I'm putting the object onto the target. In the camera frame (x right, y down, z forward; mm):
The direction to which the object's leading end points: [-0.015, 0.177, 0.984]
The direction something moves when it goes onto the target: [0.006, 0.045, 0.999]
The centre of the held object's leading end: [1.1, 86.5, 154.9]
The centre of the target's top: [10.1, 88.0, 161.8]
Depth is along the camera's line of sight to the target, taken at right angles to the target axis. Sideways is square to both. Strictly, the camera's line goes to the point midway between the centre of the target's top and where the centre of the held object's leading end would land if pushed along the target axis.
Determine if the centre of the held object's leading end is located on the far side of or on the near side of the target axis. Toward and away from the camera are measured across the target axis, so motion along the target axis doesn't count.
near side

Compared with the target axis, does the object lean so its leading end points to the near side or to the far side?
far side

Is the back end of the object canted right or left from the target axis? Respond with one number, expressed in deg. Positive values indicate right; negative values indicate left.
2

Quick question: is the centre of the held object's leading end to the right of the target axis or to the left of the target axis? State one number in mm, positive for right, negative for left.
-9
